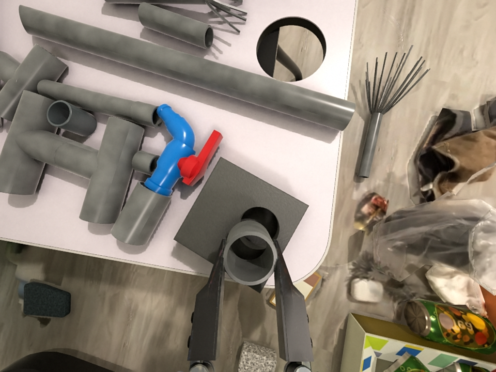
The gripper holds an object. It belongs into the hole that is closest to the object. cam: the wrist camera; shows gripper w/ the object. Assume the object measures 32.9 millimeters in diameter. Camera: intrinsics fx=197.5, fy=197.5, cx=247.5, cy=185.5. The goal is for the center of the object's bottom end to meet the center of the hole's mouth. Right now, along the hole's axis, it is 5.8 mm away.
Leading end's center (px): (248,241)
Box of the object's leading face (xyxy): [227, 220, 270, 263]
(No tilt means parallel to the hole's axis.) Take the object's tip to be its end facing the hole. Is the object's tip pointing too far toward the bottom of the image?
No
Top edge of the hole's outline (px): (258,206)
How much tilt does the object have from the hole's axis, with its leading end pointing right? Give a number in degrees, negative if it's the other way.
-6
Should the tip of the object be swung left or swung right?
It should be swung right.
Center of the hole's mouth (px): (258,228)
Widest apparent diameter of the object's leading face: 43 px
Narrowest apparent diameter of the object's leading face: 42 px
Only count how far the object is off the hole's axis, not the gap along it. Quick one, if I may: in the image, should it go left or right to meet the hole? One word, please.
right
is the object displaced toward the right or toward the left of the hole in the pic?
toward the left
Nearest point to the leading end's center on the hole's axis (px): (257,229)
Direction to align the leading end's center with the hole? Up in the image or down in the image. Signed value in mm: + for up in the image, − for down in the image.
9.7
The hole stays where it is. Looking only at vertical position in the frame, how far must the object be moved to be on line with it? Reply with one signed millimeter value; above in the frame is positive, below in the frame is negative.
+9.7 mm
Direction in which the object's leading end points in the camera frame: [-0.02, -0.02, 1.00]
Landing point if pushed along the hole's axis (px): (249,240)
